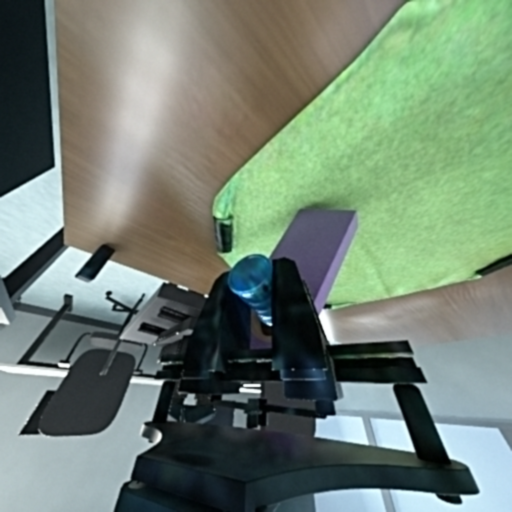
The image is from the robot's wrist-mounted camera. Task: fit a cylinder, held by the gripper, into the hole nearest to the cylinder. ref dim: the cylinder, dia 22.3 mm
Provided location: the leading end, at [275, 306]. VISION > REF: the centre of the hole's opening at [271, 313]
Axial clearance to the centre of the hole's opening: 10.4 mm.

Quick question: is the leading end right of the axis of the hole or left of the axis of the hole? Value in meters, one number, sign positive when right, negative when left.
0.006
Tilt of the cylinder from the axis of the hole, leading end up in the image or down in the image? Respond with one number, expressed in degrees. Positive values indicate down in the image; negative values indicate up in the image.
4
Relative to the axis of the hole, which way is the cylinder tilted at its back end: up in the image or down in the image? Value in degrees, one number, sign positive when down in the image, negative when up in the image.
-4
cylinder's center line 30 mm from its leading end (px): [253, 277]
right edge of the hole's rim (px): [291, 310]
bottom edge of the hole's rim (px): [272, 336]
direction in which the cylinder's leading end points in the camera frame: [0.42, 0.65, 0.63]
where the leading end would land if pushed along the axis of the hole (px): [280, 312]
